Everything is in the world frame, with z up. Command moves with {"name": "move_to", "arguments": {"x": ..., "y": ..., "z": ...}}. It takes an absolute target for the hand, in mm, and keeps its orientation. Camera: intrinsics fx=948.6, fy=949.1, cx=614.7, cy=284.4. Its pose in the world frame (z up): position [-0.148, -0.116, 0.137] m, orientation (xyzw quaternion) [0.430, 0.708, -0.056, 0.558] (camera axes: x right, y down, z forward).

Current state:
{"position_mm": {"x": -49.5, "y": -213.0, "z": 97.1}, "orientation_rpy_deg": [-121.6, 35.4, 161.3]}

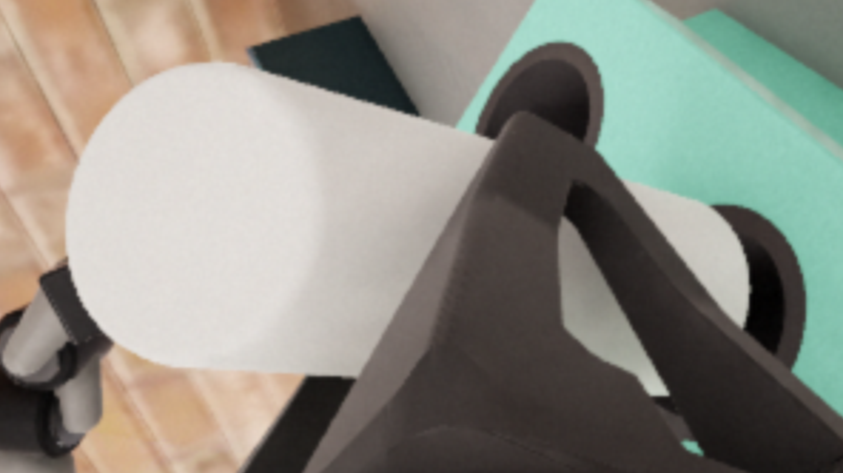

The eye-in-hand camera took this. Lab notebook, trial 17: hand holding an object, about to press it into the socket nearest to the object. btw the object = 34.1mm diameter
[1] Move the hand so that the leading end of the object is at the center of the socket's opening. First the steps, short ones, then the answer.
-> Now at {"x": -49.5, "y": -213.0, "z": 97.1}
Move by {"x": 7.4, "y": 2.2, "z": -5.2}
x: -49.5 + 7.4 = -42.1
y: -213.0 + 2.2 = -210.8
z: 97.1 - 5.2 = 91.9
Answer: {"name": "move_to", "arguments": {"x": -42.1, "y": -210.8, "z": 91.9}}
